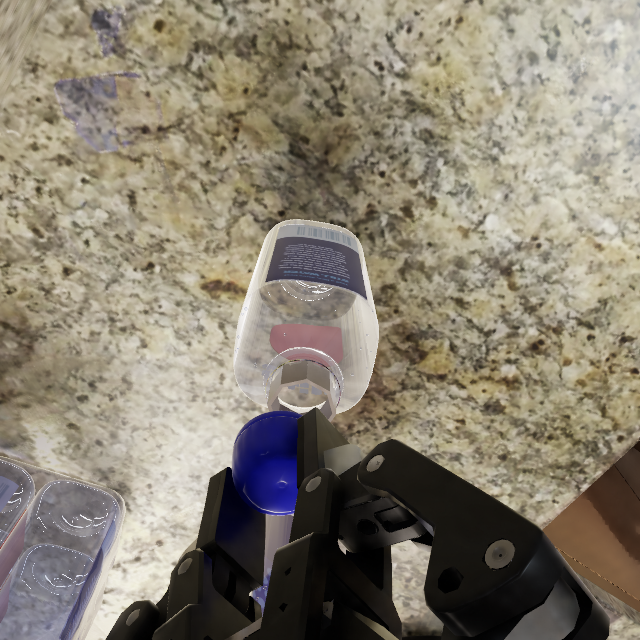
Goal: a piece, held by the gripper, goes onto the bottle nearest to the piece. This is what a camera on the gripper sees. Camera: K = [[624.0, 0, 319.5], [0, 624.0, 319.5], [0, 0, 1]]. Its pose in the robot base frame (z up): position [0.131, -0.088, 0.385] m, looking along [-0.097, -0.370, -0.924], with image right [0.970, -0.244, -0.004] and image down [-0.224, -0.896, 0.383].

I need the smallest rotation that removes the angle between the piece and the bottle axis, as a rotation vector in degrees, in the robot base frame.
[-6, -5, 0]

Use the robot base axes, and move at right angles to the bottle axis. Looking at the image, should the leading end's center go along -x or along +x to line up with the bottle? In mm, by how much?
6.7 mm +x

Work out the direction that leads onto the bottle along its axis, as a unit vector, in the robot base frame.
[0.00, 0.00, -1.00]

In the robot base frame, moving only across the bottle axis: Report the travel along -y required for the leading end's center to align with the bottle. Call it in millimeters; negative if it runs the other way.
2.3

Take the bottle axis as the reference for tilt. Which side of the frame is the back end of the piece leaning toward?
Right

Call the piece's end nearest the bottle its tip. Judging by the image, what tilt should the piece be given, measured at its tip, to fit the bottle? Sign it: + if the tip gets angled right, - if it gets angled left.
6.1°

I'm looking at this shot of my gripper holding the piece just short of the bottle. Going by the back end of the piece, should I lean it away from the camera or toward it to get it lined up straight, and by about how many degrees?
Toward the camera, 3.9°

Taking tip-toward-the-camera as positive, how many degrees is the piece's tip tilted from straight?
3.9 degrees

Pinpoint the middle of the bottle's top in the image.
(301, 409)

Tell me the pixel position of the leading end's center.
(279, 445)

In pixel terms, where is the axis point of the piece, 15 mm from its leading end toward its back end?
(280, 474)

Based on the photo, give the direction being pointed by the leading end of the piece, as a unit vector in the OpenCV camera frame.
[-0.10, -0.45, 0.89]

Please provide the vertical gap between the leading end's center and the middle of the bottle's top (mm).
25.1

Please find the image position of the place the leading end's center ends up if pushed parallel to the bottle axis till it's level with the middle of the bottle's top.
(283, 408)

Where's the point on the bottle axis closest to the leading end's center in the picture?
(299, 447)

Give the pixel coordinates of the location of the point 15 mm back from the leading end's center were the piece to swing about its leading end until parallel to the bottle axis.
(276, 471)
